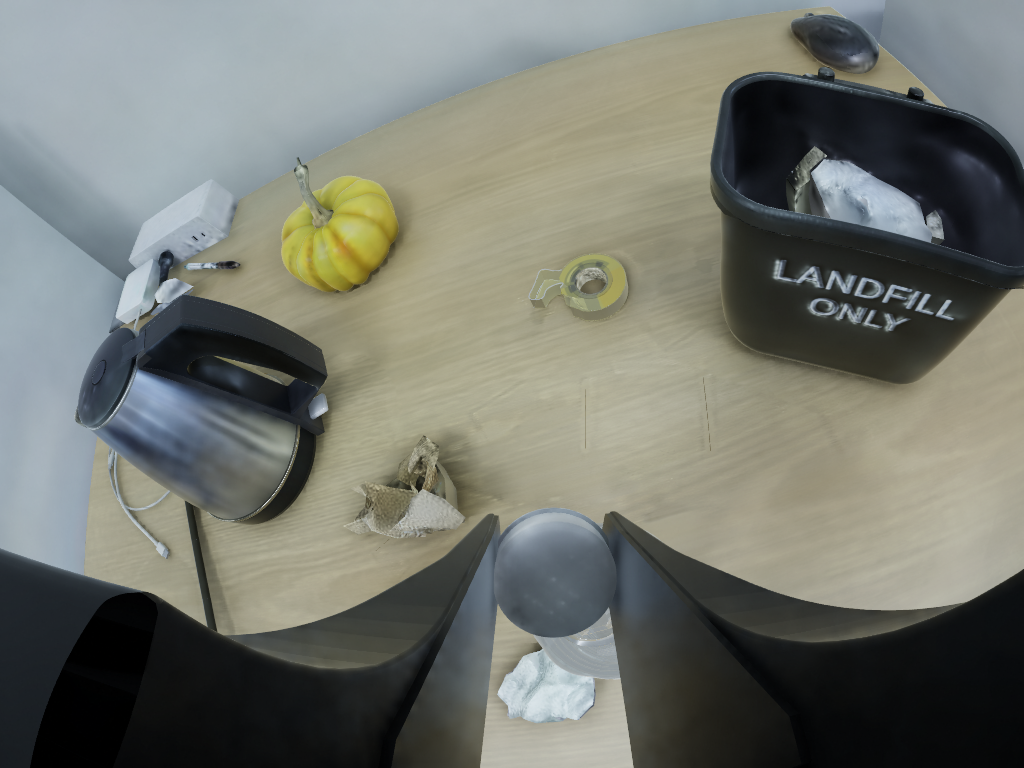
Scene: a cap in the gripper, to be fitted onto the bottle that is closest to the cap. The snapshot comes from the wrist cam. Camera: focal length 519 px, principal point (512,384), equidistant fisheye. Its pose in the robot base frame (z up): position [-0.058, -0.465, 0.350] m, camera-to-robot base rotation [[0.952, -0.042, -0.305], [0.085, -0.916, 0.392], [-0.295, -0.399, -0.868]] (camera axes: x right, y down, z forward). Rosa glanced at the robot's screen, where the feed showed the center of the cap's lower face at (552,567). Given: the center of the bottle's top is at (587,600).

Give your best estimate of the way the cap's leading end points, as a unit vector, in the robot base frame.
[-0.27, 0.33, -0.90]

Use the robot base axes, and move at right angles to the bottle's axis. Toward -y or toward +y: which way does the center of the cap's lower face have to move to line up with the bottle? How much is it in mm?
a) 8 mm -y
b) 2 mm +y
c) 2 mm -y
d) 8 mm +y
a

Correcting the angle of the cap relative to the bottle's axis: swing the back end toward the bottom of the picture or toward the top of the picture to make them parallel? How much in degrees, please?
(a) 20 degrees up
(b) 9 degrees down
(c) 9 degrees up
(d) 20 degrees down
a

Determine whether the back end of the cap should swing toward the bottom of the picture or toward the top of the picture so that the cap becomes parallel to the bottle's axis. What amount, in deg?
20 degrees up

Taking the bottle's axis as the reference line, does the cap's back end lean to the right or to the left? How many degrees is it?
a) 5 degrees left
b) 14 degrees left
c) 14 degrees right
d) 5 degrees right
c

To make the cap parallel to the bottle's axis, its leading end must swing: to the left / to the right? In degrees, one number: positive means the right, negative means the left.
+14

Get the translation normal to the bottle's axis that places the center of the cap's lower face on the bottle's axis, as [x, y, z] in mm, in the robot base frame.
[2.3, -7.6, 0.0]

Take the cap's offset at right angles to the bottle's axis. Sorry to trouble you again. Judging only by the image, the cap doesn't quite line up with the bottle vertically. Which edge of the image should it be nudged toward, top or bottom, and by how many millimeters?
Bottom, 8 mm

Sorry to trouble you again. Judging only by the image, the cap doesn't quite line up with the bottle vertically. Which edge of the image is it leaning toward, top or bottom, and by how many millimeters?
Top, 8 mm
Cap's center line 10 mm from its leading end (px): (554,580)
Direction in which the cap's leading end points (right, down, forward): [0.03, 0.07, 1.00]
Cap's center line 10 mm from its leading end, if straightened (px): (542,564)
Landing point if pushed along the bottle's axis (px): (581,575)
